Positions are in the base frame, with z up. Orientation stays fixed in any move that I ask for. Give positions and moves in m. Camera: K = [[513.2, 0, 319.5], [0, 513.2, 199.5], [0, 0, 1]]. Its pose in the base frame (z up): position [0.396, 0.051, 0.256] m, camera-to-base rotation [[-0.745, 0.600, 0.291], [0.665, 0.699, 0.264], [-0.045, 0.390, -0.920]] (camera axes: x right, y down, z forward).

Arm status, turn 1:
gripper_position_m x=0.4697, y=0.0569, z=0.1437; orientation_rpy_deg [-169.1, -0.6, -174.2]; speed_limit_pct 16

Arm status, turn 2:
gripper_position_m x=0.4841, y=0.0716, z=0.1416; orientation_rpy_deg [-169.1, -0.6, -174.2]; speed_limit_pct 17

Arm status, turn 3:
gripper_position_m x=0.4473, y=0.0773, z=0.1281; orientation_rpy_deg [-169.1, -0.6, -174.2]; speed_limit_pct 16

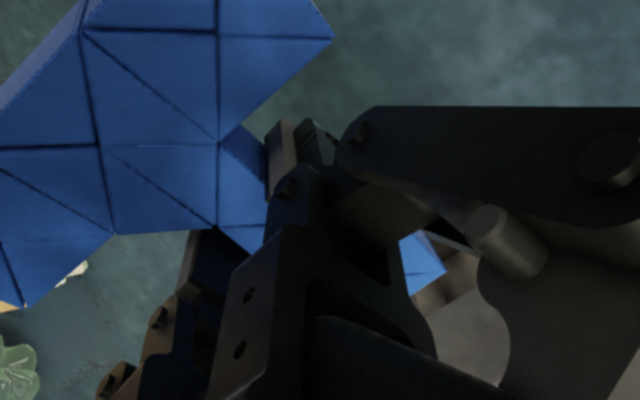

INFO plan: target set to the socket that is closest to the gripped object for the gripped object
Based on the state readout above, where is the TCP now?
x=0.4473, y=0.0773, z=0.1281
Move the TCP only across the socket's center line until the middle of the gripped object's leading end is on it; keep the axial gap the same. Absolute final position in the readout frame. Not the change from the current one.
x=0.4346, y=0.0725, z=0.1096
